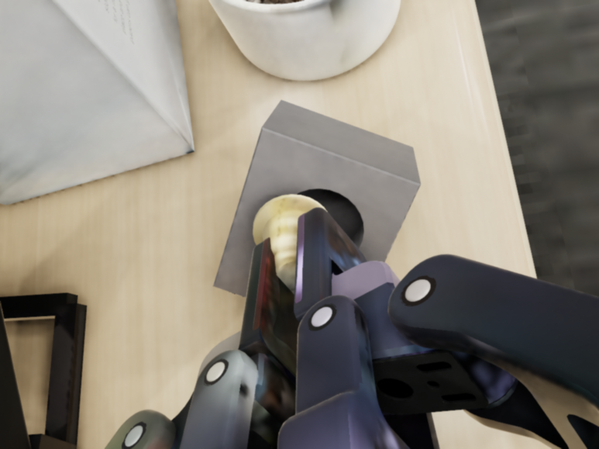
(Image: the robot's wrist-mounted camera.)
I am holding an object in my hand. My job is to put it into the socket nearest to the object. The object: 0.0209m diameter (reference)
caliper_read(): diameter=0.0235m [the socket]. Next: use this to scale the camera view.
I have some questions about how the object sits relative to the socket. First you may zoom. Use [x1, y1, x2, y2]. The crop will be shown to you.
[170, 60, 420, 310]
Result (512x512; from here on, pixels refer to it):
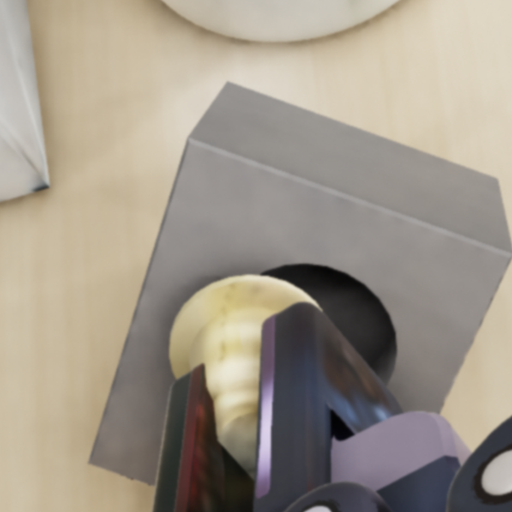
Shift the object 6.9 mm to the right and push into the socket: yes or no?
No. Tilt the object's back end 9° to the left and 4° toward the viewer, pivoting on its leading end. Then make that move, and push it straight in.
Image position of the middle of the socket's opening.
(306, 347)
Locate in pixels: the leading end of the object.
(251, 347)
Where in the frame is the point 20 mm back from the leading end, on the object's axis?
(250, 439)
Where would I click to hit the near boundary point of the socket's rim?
(328, 266)
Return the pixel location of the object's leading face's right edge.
(331, 361)
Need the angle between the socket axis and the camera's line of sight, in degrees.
26°
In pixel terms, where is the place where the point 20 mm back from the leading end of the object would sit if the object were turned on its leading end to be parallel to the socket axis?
(227, 423)
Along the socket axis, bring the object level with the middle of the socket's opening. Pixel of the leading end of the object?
(254, 336)
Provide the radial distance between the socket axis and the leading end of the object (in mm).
6.9 mm
